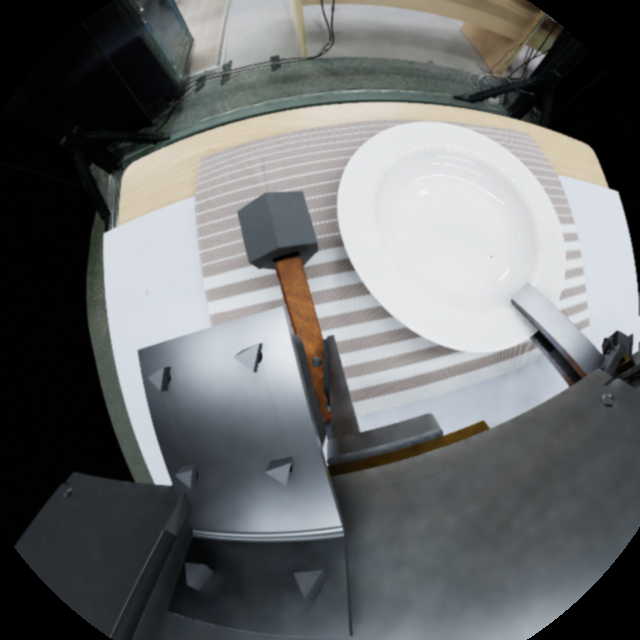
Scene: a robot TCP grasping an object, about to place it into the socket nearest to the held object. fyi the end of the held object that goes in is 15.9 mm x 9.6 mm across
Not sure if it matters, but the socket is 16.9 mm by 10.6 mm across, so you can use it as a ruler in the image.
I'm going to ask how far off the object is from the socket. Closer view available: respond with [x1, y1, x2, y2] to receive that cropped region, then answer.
[240, 230, 370, 360]
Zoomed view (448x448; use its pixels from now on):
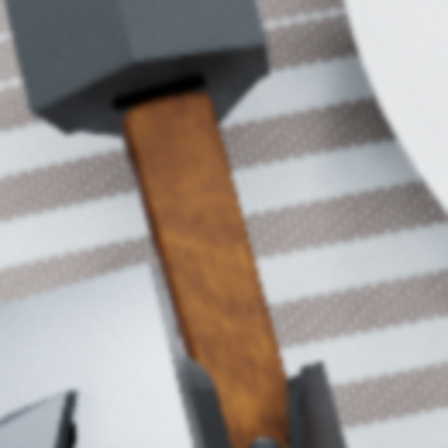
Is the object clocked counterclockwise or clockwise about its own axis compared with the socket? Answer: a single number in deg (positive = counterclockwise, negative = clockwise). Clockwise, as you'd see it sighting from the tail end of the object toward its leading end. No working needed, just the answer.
-8
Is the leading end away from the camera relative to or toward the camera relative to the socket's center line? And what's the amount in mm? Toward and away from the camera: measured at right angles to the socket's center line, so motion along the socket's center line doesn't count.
Hard to tell from this view: somewhere between 8 mm toward and 4 mm away. I'd look again from closer, or from another side.
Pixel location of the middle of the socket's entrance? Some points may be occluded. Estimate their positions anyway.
[157, 92]
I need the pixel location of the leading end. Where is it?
[161, 103]
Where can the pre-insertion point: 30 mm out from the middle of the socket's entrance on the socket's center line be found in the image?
[202, 259]
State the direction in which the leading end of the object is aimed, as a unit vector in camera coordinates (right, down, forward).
[-0.28, -0.96, -0.01]
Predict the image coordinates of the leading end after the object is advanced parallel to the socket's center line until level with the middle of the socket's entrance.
[157, 89]
